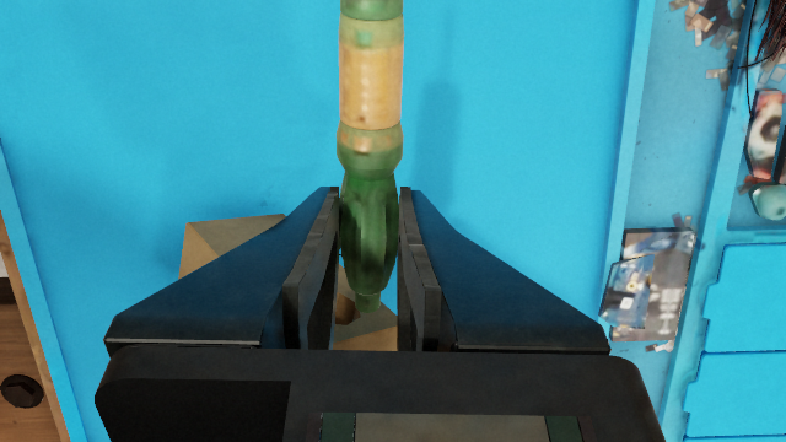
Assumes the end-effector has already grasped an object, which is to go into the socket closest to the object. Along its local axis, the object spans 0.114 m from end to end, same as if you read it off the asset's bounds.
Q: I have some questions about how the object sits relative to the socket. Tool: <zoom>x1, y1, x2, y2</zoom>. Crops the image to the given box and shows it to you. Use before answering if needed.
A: <zoom>130, 32, 540, 442</zoom>
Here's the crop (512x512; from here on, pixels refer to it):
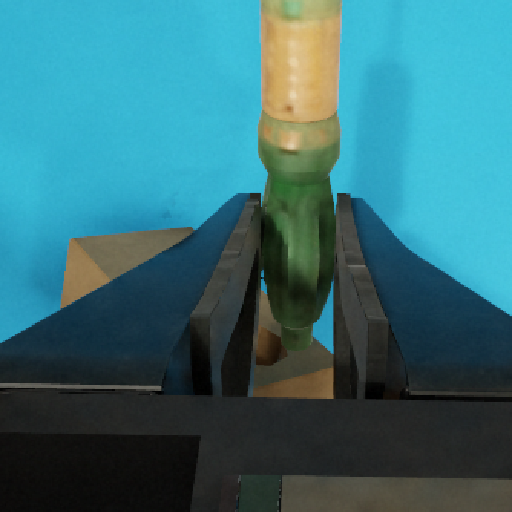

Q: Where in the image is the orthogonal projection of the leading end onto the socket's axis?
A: [262, 300]

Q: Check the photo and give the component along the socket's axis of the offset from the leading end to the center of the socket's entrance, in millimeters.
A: 11.9 mm

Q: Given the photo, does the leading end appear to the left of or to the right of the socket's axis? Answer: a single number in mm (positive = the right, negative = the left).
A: 9.6

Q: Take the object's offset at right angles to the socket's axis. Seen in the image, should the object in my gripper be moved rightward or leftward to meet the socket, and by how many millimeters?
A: Leftward, 9.6 mm

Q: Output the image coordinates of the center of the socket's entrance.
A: [251, 343]

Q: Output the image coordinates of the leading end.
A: [296, 341]

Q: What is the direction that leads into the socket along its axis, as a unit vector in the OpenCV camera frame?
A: [-0.25, 0.88, 0.40]

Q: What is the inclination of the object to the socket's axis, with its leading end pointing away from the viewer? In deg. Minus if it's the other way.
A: 9

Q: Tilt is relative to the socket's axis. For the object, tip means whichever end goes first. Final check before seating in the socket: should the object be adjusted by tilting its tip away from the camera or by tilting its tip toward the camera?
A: It should be adjusted by tilting its tip 9° toward the camera.

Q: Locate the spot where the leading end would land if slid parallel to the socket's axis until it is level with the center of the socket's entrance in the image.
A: [283, 386]

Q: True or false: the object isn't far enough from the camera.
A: True

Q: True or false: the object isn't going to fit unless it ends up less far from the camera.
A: False

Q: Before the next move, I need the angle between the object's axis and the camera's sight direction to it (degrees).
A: 50 degrees

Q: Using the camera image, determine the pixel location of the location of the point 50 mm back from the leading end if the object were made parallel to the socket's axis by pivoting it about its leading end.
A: [358, 122]

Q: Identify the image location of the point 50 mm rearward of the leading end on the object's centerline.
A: [299, 128]

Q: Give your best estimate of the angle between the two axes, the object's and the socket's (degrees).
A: 15 degrees
